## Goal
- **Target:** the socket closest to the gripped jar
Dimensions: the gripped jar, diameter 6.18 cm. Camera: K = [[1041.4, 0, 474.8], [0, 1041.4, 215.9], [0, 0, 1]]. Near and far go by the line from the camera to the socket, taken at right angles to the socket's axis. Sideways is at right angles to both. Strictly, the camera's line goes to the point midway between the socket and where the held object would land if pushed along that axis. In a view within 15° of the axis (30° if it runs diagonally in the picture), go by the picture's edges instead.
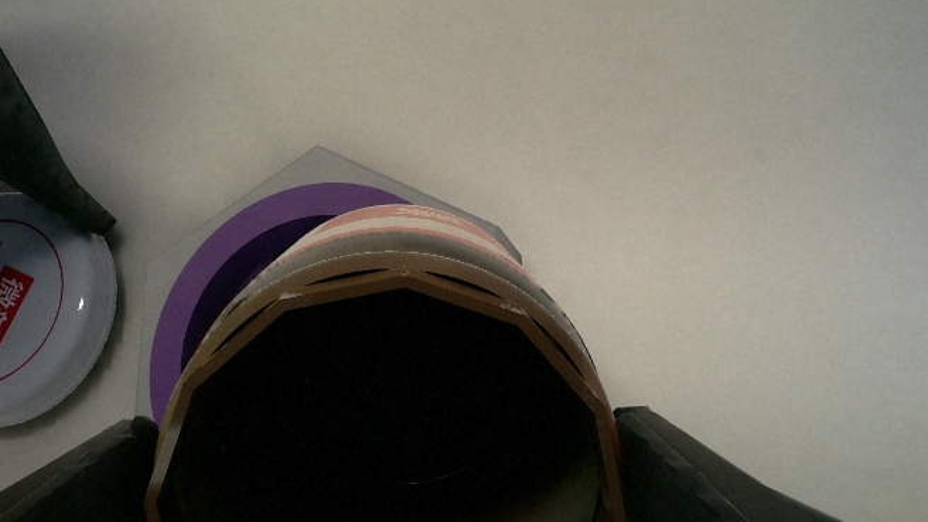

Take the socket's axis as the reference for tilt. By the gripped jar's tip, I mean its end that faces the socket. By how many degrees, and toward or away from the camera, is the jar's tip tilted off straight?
26.1 degrees, away from the camera.
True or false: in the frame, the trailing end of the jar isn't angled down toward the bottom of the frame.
False
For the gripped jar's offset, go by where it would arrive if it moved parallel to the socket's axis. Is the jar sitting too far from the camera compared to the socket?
No
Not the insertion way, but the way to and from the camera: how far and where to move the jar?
24.4 mm farther from the camera
